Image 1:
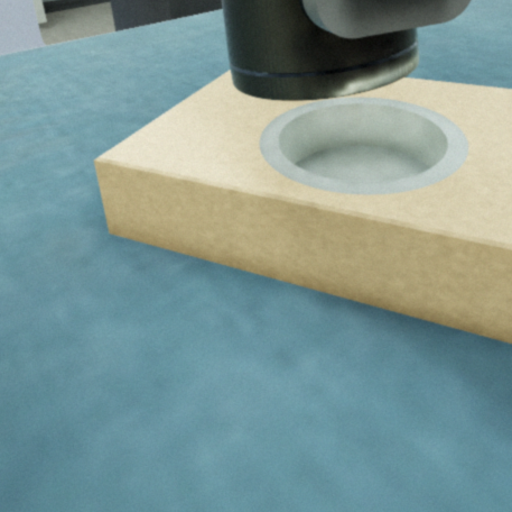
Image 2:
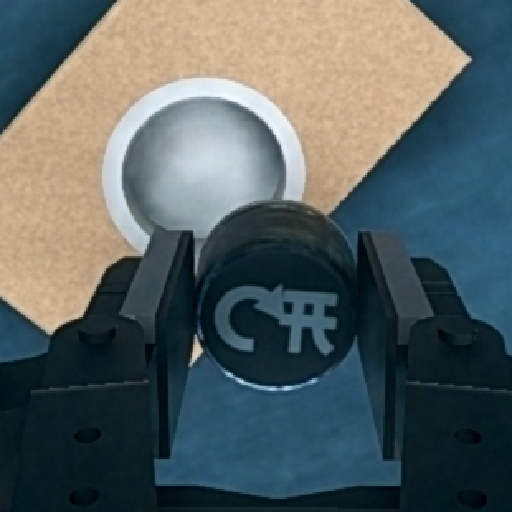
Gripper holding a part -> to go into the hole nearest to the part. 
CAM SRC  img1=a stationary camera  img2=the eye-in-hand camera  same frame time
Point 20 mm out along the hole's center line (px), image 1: (362, 46)
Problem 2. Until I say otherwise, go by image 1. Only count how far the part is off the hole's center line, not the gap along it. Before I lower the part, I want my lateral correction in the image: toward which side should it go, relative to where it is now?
The right.
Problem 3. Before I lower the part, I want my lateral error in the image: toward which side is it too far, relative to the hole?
The left.
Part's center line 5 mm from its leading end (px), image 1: (321, 40)
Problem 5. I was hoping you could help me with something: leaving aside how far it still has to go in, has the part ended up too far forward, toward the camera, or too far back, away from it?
forward
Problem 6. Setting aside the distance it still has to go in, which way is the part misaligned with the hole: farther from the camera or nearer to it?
Nearer
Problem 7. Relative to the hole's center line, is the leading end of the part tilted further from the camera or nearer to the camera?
Nearer
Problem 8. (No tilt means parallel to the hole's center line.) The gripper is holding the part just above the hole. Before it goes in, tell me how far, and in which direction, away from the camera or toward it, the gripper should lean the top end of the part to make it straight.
4 degrees, toward the camera
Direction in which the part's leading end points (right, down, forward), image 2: [0.02, -0.25, 0.97]
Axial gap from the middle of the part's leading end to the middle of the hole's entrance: 21.7 mm
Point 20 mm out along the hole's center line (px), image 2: (205, 205)
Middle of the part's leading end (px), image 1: (324, 69)
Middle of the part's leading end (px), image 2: (276, 272)
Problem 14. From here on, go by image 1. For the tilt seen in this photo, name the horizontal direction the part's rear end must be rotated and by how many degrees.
Right, 6°
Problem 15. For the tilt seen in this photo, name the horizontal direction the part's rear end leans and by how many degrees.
Left, 6°
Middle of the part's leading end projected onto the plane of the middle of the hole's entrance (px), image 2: (267, 235)
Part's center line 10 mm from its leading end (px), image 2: (276, 296)
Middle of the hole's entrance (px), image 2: (204, 177)
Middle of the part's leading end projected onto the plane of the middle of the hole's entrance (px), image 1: (326, 182)
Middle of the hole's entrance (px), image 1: (361, 137)
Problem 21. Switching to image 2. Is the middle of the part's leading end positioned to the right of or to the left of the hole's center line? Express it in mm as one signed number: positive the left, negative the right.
-11.4
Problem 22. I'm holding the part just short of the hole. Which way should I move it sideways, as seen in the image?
Left.
